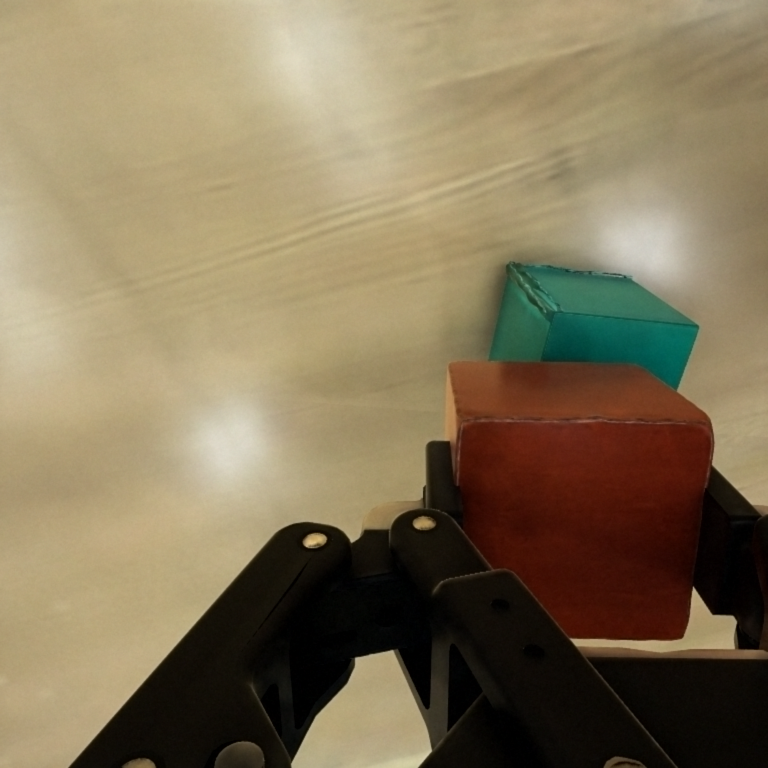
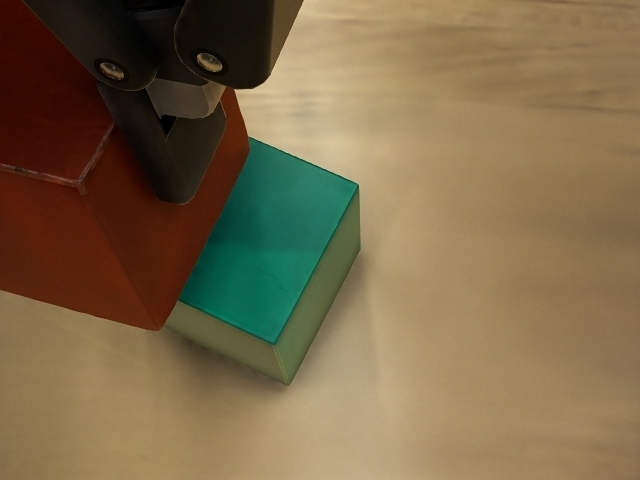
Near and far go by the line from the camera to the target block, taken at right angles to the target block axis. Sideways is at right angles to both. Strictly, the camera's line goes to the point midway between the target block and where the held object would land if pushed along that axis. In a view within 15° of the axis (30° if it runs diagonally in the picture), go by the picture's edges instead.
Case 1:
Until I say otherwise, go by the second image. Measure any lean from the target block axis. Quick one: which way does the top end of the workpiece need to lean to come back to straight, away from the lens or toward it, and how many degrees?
Toward the lens, 14°

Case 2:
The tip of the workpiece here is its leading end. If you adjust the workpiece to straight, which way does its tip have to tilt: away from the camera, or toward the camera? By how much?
Away from the camera, 14 degrees

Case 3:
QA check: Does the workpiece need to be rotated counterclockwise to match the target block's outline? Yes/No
No

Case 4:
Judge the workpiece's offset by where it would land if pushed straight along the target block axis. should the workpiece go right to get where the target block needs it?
yes

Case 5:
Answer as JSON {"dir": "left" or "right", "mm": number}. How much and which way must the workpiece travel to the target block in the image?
{"dir": "right", "mm": 24.5}

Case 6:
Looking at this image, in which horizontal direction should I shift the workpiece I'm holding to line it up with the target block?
To the right.
